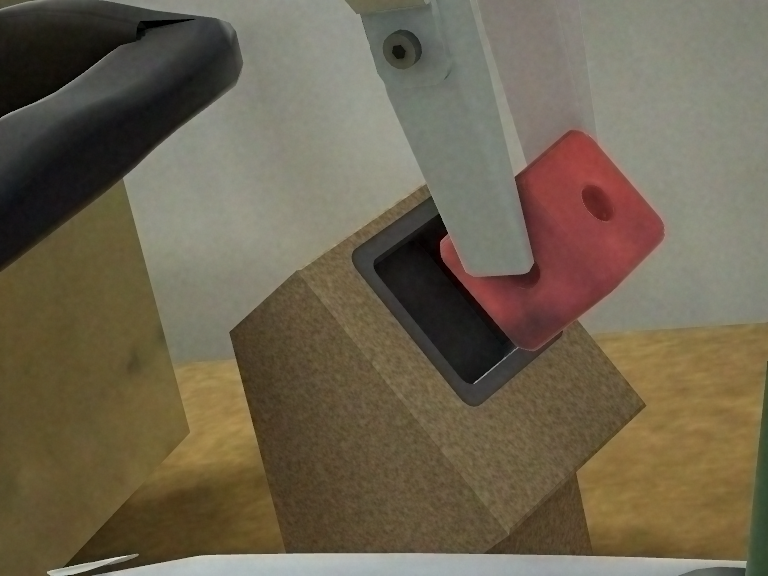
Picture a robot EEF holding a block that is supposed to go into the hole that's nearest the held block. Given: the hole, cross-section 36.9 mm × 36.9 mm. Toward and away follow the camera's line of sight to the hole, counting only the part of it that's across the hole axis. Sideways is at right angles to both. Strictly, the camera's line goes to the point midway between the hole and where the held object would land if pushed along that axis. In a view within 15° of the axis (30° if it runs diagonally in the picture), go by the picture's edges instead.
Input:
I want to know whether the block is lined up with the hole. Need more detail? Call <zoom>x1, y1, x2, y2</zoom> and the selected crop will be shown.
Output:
<zoom>290, 130, 640, 480</zoom>
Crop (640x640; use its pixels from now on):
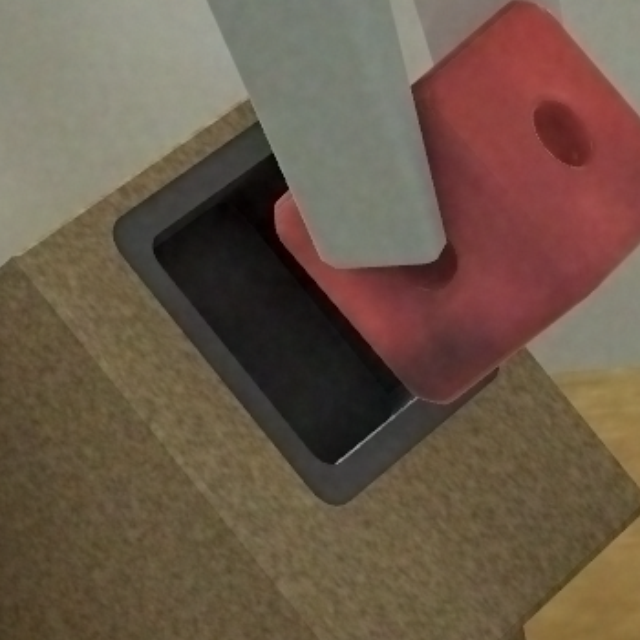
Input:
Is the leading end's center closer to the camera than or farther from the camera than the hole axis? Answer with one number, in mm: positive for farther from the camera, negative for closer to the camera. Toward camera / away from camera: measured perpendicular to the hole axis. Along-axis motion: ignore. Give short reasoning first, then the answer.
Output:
Leading end at (399, 268), hole at (310, 300)
Gap along the axis ≈ 13.4 mm
Pushed straight in, it lands at (336, 319)
Its miss has a component of 7.9 px farther from the camera
Scale that way ≈ 5.03 px/mm
Offset = 7.9 / 5.03 = 1.6 mm
Answer: +1.6
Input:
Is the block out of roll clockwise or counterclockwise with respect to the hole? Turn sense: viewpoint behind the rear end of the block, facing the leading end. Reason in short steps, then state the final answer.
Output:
Across its leading end, its midline runs from (316, 171) to (482, 364)
Matched to the hole, that would run from (319, 168) to (479, 367)
So it's rolled about 3° counterclockwise
Answer: counterclockwise
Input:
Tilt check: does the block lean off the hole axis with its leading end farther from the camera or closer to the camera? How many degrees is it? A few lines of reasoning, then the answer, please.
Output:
If it were straight, the block would be seen about 51° from end-on
It's seen about 52° from end-on
Its rear end leans 52 - 51 = 1° farther from the camera, so its leading end points closer to the camera
Answer: 1° closer
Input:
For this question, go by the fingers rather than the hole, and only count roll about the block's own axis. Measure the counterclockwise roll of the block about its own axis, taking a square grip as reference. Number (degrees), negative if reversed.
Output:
0
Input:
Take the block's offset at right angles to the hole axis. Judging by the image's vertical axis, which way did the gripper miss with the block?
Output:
Down
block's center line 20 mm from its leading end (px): (497, 187)
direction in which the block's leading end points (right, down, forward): [-0.58, 0.50, 0.65]
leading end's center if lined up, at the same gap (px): (372, 248)
